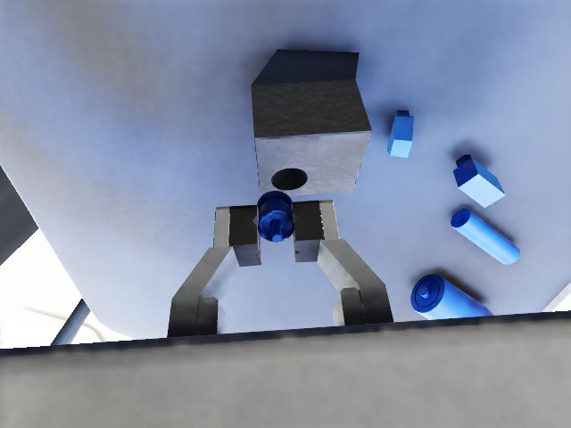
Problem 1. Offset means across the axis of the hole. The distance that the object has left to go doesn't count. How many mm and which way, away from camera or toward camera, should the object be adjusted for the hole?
5.7 mm away from the camera.

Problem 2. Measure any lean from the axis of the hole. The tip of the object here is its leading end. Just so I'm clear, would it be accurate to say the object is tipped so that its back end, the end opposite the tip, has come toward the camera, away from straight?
Yes

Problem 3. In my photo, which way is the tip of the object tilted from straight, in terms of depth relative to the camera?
Away from the camera

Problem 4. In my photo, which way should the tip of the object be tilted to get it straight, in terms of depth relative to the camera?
Toward the camera

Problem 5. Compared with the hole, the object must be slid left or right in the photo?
Right

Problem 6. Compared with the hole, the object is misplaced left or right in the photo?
Left
